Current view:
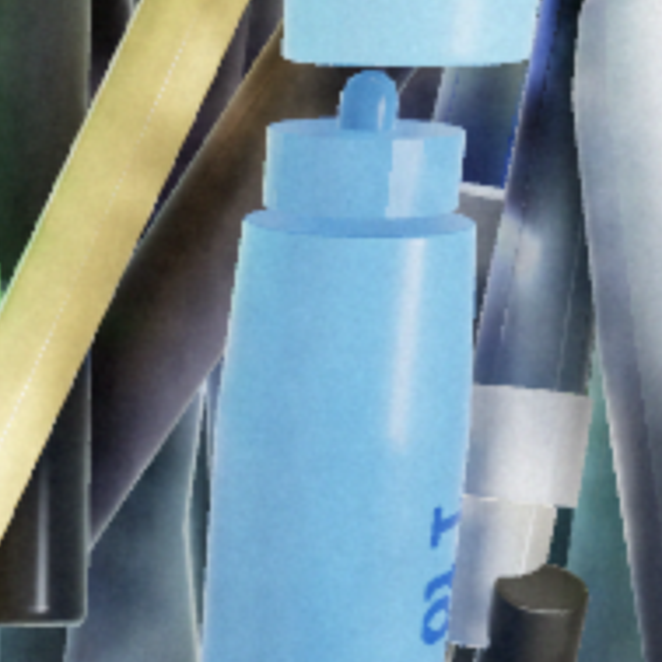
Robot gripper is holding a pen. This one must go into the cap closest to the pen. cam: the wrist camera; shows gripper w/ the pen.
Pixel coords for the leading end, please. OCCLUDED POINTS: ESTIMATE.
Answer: x=370, y=70

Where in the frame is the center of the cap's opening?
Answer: x=404, y=57

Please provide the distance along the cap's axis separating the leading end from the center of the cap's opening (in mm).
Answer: 0.8 mm

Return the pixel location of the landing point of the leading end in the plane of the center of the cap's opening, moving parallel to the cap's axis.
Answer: x=371, y=58

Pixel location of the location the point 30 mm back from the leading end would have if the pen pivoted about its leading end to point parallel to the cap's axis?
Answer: x=336, y=508

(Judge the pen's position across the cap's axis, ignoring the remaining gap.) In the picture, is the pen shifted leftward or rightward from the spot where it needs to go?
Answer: It's shifted leftward.

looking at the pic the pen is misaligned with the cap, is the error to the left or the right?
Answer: to the left
